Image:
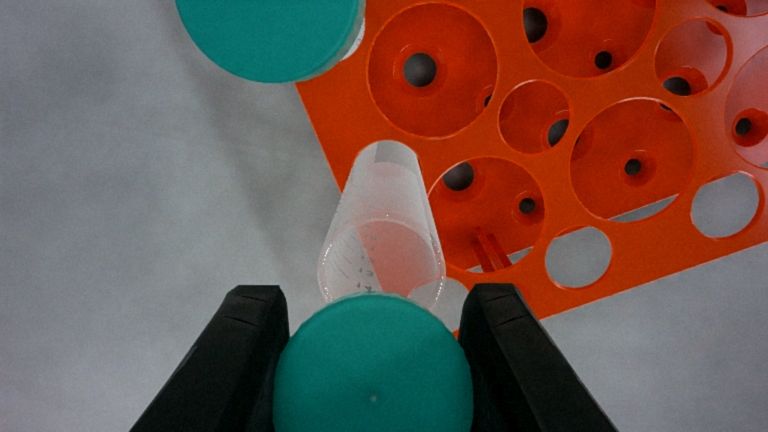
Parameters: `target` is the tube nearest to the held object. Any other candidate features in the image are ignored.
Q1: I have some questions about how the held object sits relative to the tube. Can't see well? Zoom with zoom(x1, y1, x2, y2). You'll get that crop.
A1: zoom(210, 92, 550, 432)
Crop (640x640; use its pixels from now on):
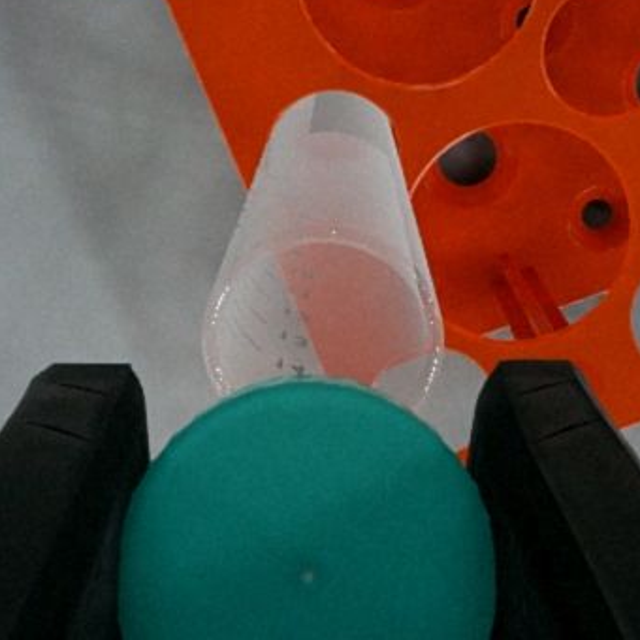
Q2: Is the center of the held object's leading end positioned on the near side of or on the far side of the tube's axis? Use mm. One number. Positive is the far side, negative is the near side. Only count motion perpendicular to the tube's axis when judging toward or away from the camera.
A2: 11
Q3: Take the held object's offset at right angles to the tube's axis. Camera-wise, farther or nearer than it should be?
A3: Farther
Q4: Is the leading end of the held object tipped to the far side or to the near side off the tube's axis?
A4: Far side
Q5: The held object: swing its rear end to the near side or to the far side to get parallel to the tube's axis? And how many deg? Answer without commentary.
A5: Far side, 23 deg
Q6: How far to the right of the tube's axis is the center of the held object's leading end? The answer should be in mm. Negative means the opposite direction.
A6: 0
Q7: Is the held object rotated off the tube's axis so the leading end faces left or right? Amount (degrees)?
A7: 0 deg
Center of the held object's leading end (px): (308, 543)
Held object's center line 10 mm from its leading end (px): (306, 576)
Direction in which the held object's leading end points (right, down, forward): [-0.01, 0.12, 0.99]
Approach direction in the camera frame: [0.01, -0.27, 0.96]
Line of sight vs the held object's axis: 10 deg
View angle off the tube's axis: 22 deg
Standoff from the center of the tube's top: 8 mm
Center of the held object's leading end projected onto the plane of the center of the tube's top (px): (310, 483)
